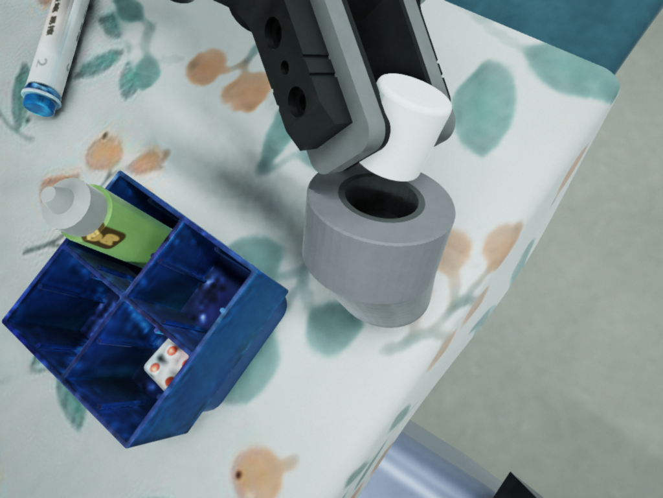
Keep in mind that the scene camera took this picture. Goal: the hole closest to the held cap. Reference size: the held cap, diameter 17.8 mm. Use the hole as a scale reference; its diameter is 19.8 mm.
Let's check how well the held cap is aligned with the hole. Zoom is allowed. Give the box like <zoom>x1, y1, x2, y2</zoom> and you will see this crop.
<zoom>290, 50, 500, 260</zoom>
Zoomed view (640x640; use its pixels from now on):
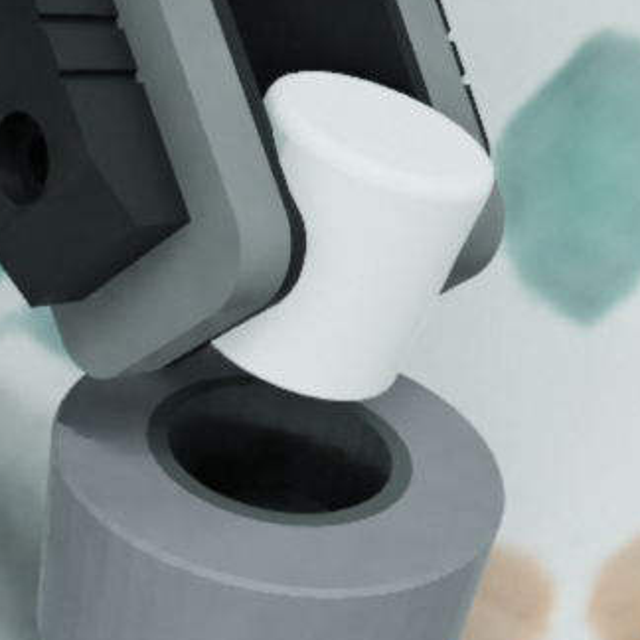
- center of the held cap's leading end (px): [292, 336]
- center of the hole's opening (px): [279, 445]
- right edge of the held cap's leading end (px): [395, 375]
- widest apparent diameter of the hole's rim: 228 px
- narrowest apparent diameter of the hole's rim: 122 px
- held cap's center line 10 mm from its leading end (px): [341, 226]
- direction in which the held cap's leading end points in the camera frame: [-0.29, 0.71, 0.64]
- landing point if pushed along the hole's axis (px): [268, 453]
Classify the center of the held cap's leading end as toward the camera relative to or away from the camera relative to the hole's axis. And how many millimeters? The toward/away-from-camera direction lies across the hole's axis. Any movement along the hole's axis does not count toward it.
toward, 2 mm
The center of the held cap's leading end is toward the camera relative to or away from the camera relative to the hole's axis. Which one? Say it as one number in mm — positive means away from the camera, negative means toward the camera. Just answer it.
-2
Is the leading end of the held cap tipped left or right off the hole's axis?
left
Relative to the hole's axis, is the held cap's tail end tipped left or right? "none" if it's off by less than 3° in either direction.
right
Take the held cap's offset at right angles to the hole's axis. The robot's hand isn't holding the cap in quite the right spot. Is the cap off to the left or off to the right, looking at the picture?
It's off to the left.
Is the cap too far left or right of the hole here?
left
